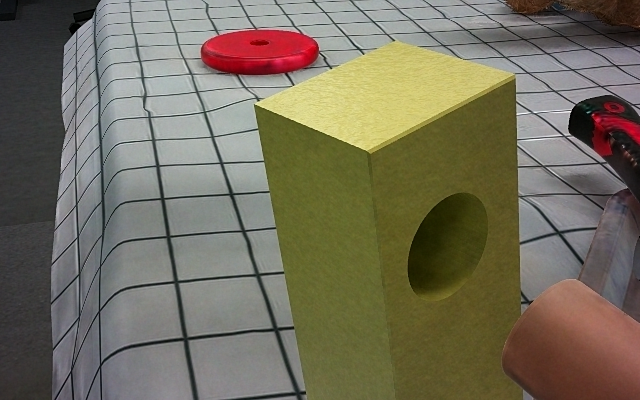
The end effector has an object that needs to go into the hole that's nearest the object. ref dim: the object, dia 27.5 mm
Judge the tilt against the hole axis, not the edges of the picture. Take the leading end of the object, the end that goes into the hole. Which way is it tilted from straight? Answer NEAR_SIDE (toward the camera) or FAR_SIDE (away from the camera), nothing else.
NEAR_SIDE

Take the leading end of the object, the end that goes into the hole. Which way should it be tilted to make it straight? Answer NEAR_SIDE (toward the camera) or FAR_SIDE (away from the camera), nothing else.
FAR_SIDE

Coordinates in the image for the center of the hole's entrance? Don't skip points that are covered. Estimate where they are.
(449, 247)

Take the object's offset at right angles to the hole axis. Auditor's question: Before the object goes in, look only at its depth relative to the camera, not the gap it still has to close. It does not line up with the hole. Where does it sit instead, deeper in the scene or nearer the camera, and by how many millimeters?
Deeper in the scene, 5.5 mm

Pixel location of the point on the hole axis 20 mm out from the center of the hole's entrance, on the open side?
(511, 277)

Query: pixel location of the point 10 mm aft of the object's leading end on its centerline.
(573, 352)

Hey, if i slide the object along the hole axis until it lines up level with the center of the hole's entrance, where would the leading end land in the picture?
(448, 278)

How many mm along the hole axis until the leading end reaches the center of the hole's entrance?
28.9 mm

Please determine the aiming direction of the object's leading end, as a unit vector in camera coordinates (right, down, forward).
[-0.62, -0.51, 0.59]
